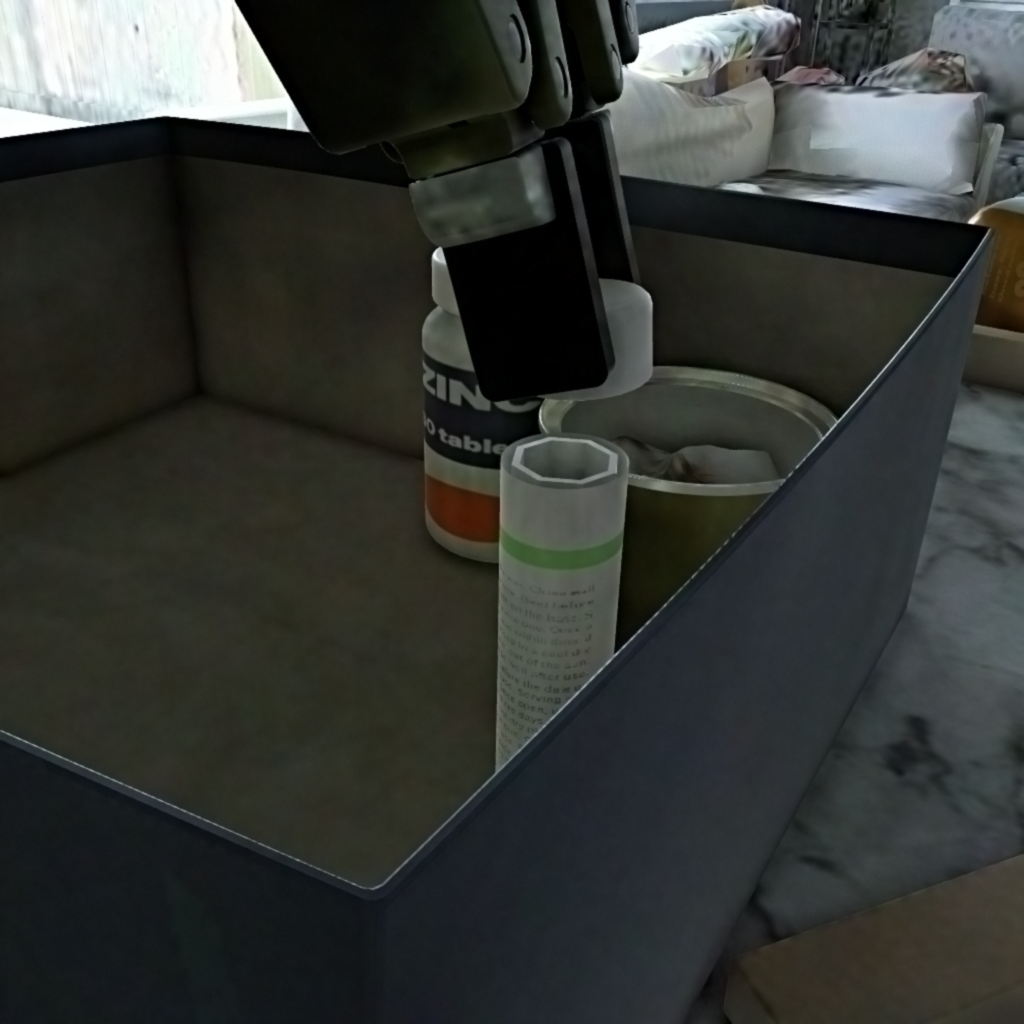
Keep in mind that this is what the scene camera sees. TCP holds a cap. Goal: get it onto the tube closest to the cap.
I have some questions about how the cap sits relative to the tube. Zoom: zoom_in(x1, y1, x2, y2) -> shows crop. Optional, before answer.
zoom_in(450, 310, 660, 520)
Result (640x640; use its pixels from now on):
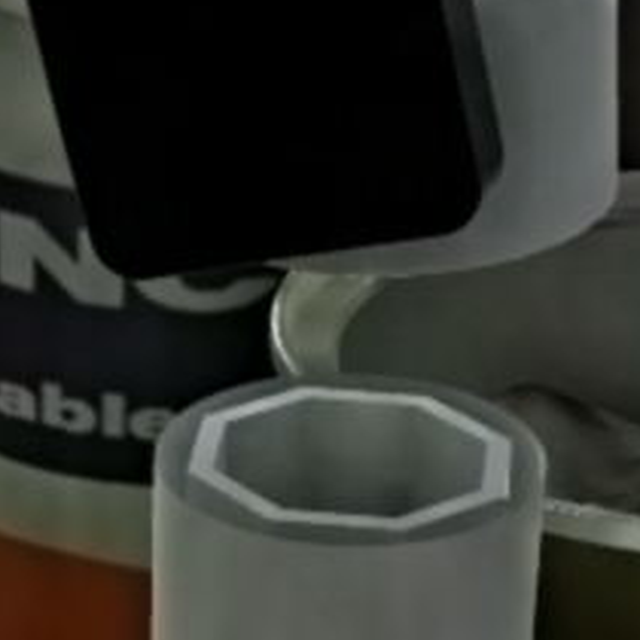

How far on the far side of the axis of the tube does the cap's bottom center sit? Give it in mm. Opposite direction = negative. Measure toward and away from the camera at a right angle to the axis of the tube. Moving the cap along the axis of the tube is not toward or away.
1.7

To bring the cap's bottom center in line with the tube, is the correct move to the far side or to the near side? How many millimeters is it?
near side, 1.7 mm

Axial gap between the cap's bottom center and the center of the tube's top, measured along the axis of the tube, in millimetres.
15.3 mm

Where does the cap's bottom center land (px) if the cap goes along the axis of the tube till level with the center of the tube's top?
(391, 444)

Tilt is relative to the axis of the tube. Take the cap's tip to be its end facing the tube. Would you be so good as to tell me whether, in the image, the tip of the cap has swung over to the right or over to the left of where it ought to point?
It has swung 5.0° over to the right.

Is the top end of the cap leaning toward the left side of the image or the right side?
Left side

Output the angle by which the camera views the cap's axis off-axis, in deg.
70.0°

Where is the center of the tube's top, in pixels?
(350, 454)

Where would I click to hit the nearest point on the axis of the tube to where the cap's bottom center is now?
(363, 206)

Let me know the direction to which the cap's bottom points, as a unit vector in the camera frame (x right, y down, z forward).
[0.06, 0.89, 0.46]

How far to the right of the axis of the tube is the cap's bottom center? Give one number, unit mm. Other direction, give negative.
2.3

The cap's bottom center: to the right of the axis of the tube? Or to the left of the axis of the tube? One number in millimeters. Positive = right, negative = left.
2.3

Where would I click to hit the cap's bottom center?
(405, 197)
